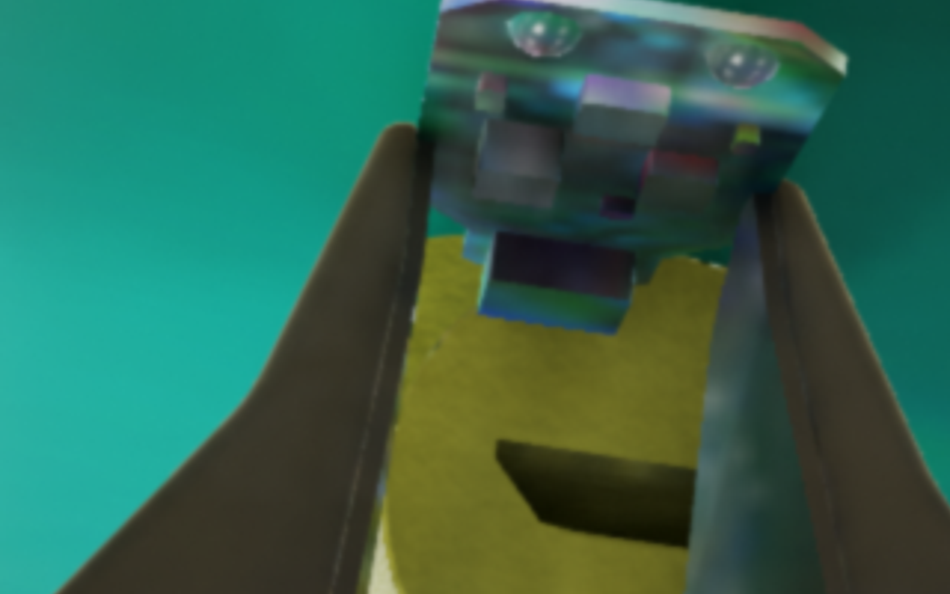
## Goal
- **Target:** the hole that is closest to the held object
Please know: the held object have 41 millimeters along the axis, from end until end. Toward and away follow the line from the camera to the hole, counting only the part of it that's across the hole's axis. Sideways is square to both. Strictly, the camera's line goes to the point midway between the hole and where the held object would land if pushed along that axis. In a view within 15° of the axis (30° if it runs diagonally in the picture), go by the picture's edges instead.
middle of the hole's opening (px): (646, 501)
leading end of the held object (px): (549, 294)
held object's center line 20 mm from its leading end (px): (592, 186)
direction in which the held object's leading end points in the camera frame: [-0.09, 0.31, 0.95]
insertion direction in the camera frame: [-0.09, 0.29, 0.95]
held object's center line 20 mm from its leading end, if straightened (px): (595, 190)
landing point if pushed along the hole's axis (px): (515, 372)

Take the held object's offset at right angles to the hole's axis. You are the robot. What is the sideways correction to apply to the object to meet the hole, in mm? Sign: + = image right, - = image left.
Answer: +12.6 mm

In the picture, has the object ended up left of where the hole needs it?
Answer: Yes

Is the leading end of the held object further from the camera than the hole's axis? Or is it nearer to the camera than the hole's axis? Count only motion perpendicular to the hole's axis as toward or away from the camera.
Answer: further

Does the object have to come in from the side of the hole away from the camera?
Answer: Yes

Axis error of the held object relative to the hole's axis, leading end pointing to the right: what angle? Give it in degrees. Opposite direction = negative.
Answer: 1

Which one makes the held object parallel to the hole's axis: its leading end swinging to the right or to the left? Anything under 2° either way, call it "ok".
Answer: ok
